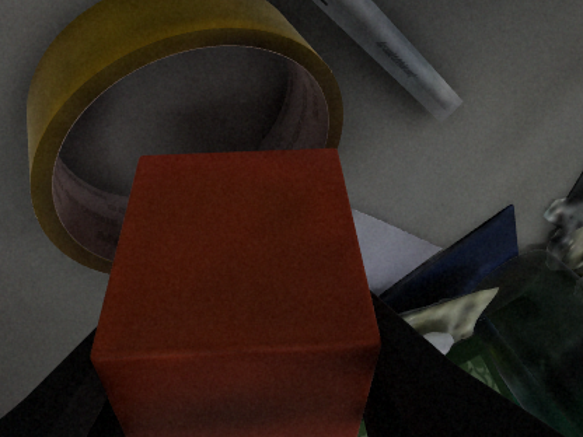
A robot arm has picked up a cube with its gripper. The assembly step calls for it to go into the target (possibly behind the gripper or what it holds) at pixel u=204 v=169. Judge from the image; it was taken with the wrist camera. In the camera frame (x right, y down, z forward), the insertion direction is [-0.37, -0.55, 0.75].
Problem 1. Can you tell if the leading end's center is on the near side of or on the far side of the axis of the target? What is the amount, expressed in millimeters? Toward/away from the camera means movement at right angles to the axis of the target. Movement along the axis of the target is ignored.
Far side, 12 mm
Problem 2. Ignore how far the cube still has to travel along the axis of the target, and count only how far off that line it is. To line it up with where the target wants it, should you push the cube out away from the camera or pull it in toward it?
Pull in
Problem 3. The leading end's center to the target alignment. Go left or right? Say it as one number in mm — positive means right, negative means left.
-3
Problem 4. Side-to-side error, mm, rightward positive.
3 mm
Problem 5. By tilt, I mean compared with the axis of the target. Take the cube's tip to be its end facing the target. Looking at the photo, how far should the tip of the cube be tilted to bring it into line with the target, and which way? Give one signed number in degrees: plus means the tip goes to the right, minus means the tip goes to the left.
-19°
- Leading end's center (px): [241, 218]
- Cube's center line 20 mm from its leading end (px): [243, 283]
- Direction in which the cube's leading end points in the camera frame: [-0.04, -0.59, 0.80]
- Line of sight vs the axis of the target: 45 degrees
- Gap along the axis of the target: 11 mm
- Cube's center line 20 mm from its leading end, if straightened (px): [270, 278]
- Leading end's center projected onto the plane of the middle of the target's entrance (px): [227, 189]
